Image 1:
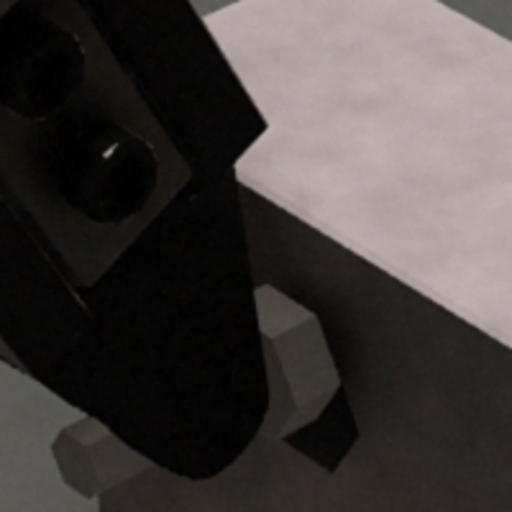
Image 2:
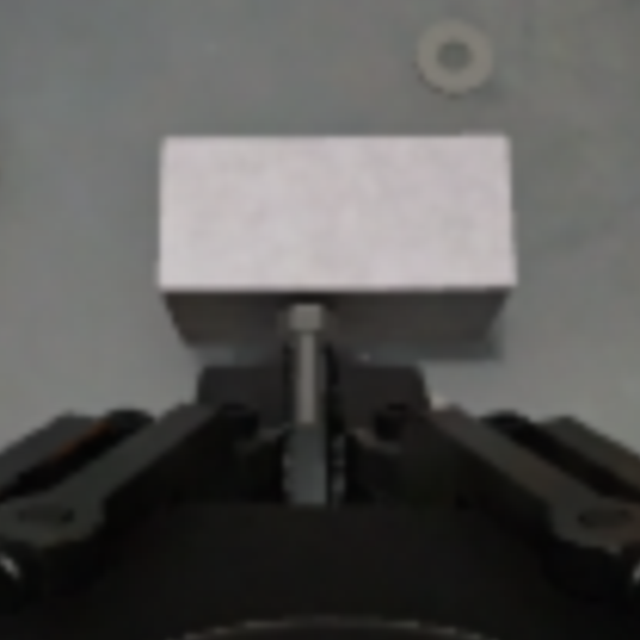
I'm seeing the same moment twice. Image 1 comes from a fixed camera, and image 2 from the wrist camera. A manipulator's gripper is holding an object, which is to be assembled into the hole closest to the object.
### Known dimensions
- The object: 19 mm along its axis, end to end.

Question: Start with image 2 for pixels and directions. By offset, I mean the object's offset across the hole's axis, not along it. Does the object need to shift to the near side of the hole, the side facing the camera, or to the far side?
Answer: far
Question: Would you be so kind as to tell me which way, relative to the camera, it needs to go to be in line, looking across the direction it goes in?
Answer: Away from the camera
